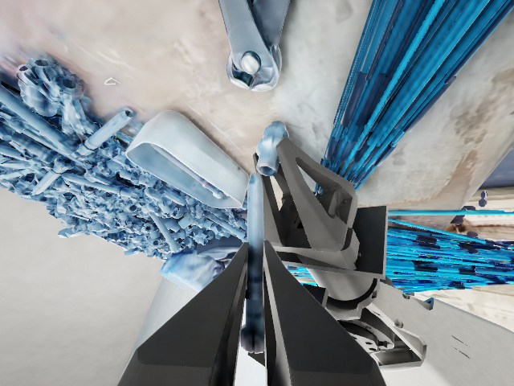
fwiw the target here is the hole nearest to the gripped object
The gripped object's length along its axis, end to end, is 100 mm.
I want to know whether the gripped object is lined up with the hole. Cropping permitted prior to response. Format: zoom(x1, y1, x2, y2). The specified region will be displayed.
zoom(190, 140, 290, 240)
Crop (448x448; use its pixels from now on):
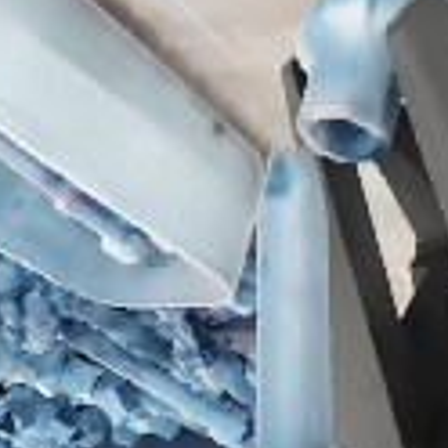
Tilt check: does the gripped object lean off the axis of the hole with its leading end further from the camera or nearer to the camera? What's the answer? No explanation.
nearer
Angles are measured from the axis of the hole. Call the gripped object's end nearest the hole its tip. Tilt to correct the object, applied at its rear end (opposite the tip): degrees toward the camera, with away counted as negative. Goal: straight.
9°
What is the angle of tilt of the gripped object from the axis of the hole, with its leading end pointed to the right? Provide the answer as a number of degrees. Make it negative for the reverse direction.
-15
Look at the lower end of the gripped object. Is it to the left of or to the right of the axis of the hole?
left
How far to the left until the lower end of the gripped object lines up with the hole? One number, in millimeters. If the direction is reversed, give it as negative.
-7.0
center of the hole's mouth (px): [342, 137]
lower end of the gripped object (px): [291, 154]
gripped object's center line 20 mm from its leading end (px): [292, 280]
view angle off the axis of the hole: 57°
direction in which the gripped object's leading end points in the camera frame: [-0.01, -0.96, 0.27]
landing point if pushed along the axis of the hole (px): [299, 128]
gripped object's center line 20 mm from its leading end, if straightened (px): [259, 269]
